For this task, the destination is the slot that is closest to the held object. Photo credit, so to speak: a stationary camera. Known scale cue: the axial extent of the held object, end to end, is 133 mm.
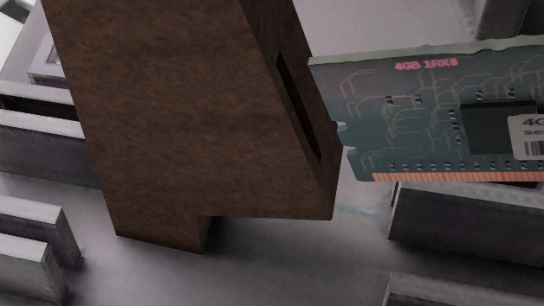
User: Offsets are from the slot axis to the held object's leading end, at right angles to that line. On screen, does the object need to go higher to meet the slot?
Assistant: Yes

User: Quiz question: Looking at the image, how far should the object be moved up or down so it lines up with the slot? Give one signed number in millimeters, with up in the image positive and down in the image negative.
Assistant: +2.5 mm

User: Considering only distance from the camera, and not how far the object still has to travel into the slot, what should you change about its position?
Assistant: Move it farther from the camera

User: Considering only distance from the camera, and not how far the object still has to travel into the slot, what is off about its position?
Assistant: It is too close to the camera
